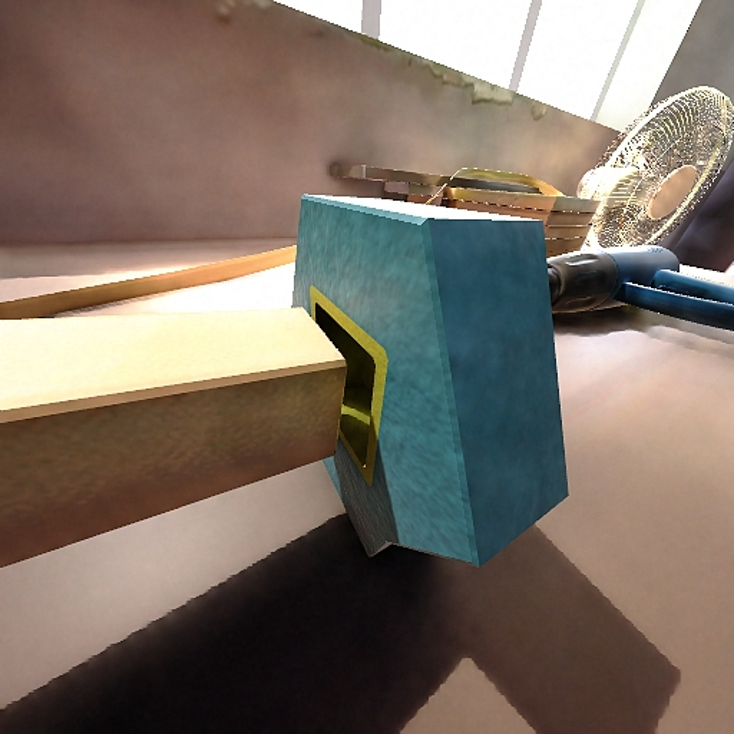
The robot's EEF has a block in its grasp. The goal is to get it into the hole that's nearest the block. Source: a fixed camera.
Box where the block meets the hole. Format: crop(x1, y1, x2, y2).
crop(0, 150, 450, 600)
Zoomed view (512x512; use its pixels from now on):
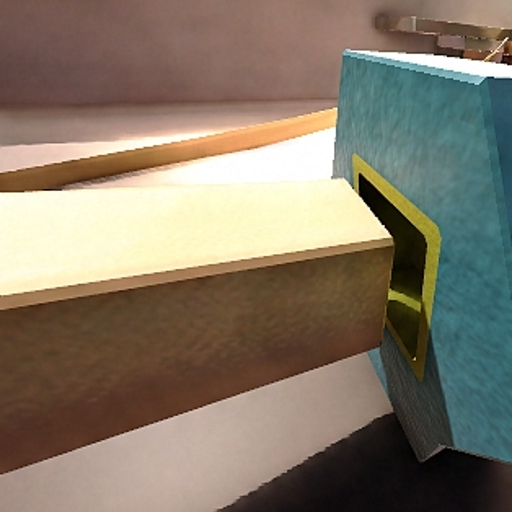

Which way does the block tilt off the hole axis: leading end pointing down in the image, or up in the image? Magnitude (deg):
Down, 4°

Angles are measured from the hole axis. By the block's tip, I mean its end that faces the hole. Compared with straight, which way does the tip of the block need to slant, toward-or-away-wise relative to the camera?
Toward the camera
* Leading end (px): (363, 260)
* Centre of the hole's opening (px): (385, 263)
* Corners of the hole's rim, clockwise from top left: (357, 170), (427, 238), (415, 363), (362, 277)
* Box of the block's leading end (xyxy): [342, 176, 398, 349]
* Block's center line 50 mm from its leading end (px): (113, 305)
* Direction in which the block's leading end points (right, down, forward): [0.86, -0.15, 0.48]
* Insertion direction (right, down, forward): [0.87, -0.23, 0.43]
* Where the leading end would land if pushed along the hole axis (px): (378, 256)
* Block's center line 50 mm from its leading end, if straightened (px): (123, 322)
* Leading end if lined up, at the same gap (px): (369, 268)
